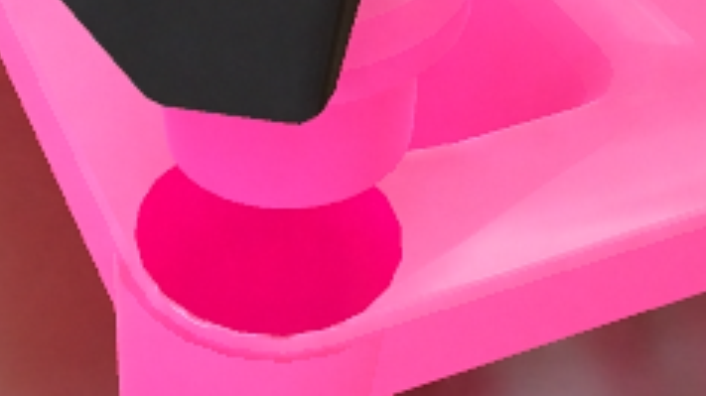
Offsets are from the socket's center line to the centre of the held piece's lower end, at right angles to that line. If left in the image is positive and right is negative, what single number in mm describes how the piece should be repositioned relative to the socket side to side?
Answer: +0.8 mm
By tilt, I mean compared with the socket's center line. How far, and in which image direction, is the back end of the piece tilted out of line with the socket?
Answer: 5° to the left
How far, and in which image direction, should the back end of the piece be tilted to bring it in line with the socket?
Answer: 5° to the right
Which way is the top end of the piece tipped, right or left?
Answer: It's tipped left.
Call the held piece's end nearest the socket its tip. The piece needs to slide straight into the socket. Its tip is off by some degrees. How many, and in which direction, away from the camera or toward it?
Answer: 2 degrees, toward the camera.
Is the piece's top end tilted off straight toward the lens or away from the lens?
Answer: Away from the lens, 2 degrees.
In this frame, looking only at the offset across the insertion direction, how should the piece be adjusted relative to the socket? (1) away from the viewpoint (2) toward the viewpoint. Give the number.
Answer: 2
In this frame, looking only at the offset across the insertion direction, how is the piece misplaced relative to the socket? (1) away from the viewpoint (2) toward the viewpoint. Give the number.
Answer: 1
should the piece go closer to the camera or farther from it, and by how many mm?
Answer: closer to the camera, 6.8 mm
